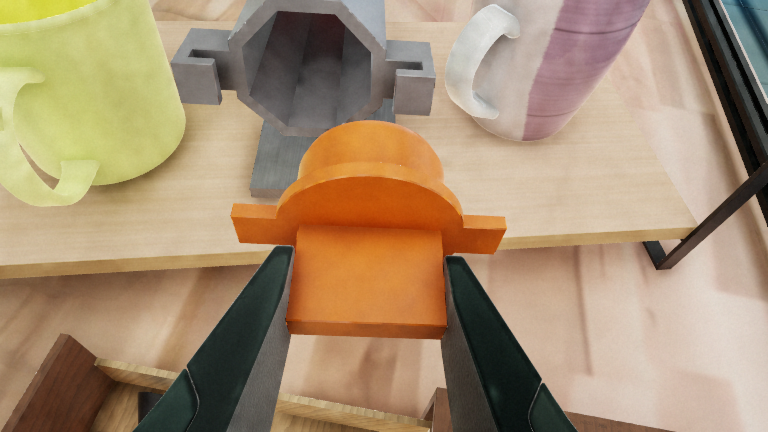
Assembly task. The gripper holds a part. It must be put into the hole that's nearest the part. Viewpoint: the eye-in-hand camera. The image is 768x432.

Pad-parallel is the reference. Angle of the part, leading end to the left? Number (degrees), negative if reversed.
0

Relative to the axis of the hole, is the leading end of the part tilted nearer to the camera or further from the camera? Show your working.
Leading end at [371, 168]
30 mm back along its center line: [368, 265]
If it were straight, that would be at [371, 253]
The difference has a component of 12.9 px further from the camera
At about 2.78 px/mm, that's 12.9 / 2.78 = 4.6 mm
Its tail end leans asin(4.6 / 30) = 9° that way, so its leading end points nearer to the camera
Answer: Nearer

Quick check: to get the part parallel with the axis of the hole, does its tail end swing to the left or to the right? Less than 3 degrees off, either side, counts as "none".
none

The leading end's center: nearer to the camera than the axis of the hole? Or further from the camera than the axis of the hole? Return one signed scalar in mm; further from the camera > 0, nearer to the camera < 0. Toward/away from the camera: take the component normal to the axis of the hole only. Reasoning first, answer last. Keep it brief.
Leading end at [371, 168], hole at [309, 75]
Gap along the axis ≈ 38.6 mm
Pushed straight in, it lands at [372, 92]
Its miss has a component of 9.2 px further from the camera
Scale that way ≈ 2.76 px/mm
Offset = 9.2 / 2.76 = 3.3 mm
Answer: 3.3
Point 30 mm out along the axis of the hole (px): [298, 131]
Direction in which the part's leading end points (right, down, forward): [0.01, -0.81, 0.58]
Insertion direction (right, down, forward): [-0.02, -0.72, 0.70]
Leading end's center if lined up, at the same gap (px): [295, 150]
